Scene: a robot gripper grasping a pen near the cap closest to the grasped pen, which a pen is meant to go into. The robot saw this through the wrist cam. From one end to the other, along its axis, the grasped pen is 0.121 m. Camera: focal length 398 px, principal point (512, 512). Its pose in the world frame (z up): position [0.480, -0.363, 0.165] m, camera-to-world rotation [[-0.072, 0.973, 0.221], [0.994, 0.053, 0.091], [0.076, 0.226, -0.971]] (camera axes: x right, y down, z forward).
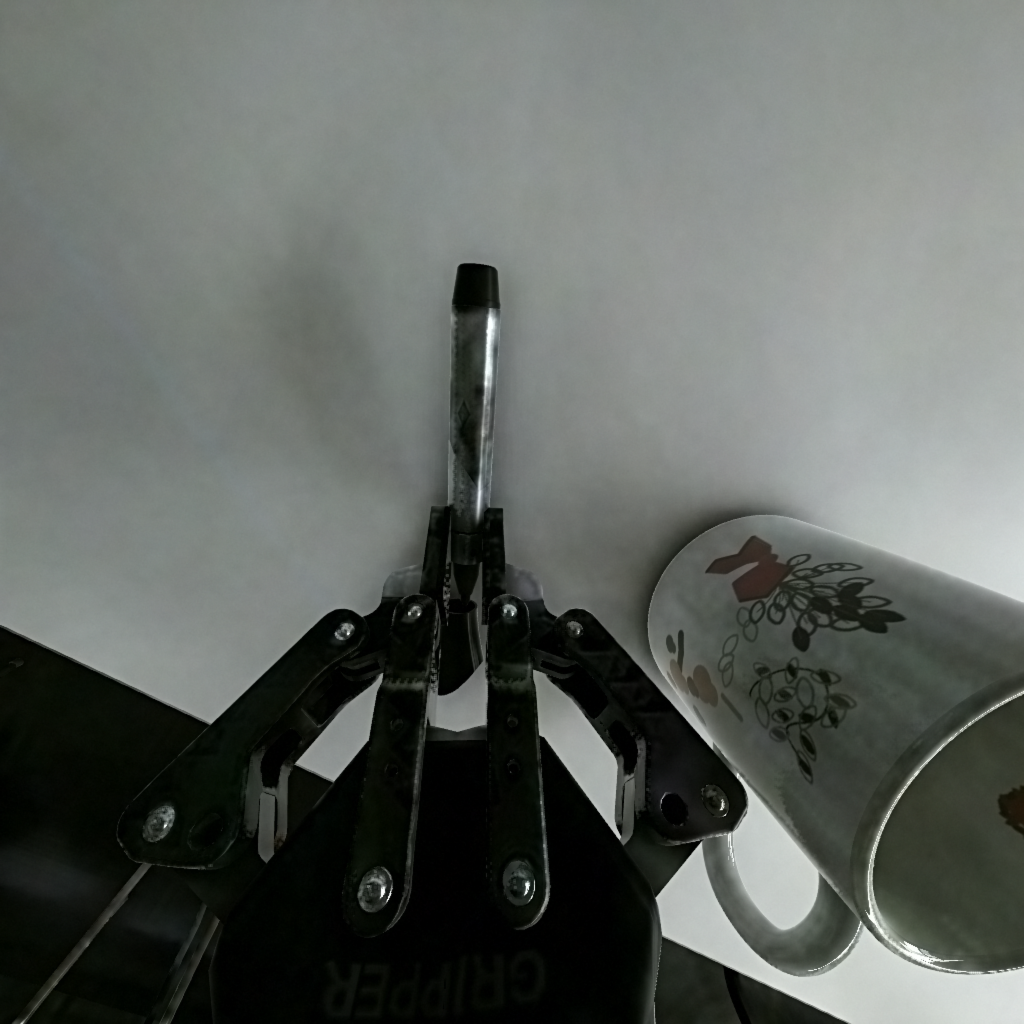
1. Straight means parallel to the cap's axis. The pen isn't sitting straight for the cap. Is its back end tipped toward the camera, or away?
Toward
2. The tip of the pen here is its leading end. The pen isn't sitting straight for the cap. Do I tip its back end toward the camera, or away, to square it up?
Away
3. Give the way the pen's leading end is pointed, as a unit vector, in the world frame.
[0.99, 0.01, -0.17]
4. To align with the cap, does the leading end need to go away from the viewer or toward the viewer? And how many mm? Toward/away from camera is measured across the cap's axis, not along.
away, 2.8 mm
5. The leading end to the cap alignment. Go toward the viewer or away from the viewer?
away
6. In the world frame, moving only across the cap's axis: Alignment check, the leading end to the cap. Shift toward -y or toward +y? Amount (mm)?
-y, 2.7 mm
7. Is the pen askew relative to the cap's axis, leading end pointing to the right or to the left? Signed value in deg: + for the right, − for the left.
1
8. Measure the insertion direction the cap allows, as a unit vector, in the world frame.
[1.00, 0.00, 0.02]
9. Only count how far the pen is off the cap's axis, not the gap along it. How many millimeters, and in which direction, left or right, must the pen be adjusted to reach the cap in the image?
2.6 mm, left
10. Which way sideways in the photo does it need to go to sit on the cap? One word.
left
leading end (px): (465, 605)
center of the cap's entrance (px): (458, 605)
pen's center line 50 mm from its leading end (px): (469, 491)
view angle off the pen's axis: 54°
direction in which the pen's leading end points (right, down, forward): [-0.08, 0.92, 0.38]
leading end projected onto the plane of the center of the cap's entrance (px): (464, 608)
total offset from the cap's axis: 3.8 mm
